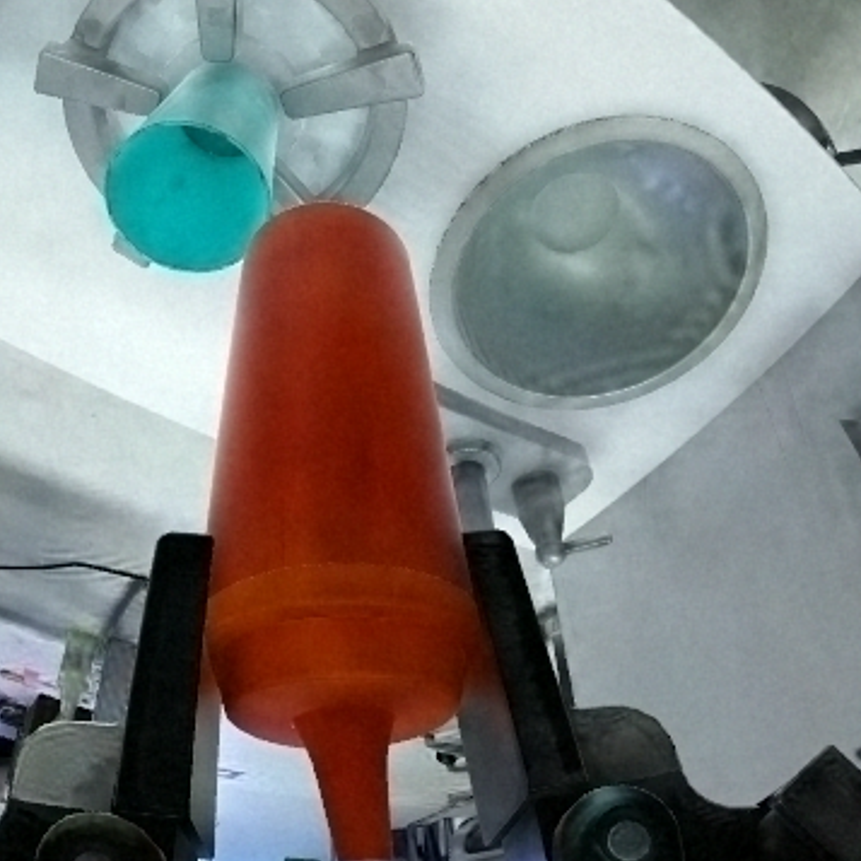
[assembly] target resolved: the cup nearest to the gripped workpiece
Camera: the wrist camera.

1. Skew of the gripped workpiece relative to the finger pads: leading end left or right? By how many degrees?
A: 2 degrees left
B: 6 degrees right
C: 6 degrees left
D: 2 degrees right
D
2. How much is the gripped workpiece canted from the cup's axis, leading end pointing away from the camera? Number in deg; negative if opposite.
-1
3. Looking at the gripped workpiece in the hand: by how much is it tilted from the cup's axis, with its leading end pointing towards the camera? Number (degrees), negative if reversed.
1
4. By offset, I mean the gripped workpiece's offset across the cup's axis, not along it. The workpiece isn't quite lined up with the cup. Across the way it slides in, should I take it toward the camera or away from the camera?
away
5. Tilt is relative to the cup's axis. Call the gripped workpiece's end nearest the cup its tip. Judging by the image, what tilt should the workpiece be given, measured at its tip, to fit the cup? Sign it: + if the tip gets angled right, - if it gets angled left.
2°
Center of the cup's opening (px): (185, 201)
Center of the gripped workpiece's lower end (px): (326, 269)
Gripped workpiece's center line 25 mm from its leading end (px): (323, 352)
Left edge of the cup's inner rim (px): (107, 180)
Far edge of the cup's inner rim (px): (172, 266)
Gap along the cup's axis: 45.8 mm
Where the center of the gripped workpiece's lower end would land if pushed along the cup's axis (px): (334, 170)
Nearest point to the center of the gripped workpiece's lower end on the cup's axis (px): (142, 303)
